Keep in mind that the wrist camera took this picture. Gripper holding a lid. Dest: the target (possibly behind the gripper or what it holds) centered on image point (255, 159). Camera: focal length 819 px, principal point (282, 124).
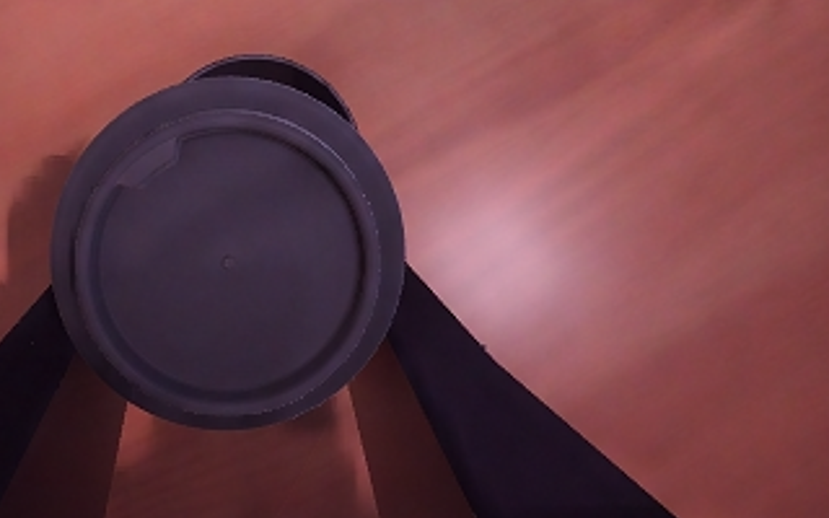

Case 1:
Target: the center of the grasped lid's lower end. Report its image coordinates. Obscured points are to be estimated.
(230, 250)
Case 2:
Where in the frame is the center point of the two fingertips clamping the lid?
(235, 235)
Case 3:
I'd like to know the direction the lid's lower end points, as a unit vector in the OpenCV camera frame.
[-0.05, -0.04, 1.00]
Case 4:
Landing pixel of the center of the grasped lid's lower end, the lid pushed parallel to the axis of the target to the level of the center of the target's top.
(233, 250)
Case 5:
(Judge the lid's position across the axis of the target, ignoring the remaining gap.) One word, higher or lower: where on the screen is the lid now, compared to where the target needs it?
lower
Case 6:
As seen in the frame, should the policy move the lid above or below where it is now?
Above
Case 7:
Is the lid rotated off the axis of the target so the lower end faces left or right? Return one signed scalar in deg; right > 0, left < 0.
-0.2
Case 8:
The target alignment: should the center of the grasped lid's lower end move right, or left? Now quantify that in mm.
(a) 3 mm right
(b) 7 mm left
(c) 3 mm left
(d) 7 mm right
a
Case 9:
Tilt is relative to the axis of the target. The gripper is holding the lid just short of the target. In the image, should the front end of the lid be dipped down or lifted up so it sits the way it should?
down
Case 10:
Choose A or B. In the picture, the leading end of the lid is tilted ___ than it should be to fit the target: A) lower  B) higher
B
